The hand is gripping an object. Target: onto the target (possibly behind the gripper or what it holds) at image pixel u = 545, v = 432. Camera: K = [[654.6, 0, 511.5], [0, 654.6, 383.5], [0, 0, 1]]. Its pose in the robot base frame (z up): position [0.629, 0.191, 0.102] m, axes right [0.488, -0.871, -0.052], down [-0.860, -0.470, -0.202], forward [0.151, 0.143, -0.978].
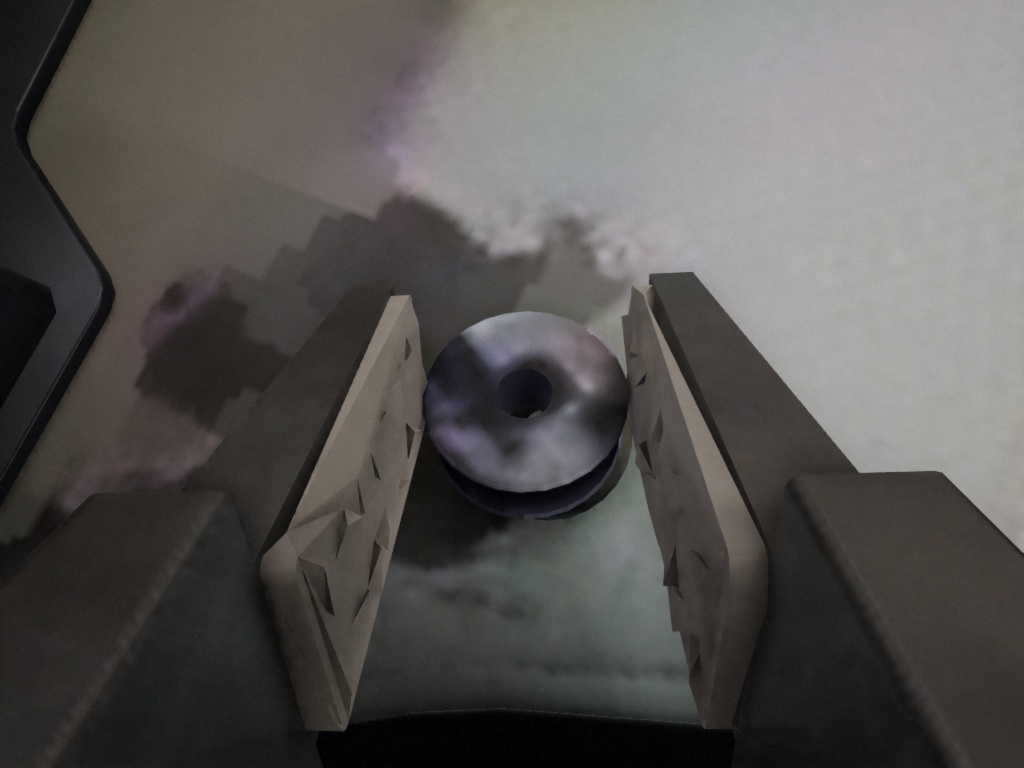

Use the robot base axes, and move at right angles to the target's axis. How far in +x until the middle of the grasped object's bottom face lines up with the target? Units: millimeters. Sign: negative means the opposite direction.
+1.5
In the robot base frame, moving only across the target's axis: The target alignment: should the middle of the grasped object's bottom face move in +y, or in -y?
-y
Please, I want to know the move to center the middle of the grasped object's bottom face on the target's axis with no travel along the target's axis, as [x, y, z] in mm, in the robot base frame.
[1.5, -1.6, 0.0]
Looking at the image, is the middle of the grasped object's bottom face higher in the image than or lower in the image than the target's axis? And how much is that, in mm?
0.5 mm lower
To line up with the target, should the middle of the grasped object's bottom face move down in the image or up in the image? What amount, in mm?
0.5 mm up
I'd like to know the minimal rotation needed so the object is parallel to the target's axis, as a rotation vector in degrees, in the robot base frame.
[9, -16, 0]
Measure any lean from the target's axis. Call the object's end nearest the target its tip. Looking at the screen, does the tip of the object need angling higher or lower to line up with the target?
Higher
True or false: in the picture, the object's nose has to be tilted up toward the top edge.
True
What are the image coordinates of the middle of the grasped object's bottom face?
[527, 430]
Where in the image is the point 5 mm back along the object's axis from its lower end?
[526, 410]
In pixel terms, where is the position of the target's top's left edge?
[459, 432]
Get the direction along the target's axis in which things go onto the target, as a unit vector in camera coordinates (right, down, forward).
[0.05, 0.20, 0.98]
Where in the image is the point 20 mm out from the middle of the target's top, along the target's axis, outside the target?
[545, 405]
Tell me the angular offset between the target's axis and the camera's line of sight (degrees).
7
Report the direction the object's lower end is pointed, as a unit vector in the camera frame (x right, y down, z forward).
[0.06, 0.50, 0.86]
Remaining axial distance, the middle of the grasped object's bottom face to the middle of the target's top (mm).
Can't tell exactly when looking along the axis: about 1 to 12 mm. A side view would help.
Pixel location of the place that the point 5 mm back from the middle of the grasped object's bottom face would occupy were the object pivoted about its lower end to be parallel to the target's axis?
[526, 424]
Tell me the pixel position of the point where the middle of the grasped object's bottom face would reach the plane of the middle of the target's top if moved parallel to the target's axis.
[529, 436]
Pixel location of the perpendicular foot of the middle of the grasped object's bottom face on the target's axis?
[545, 425]
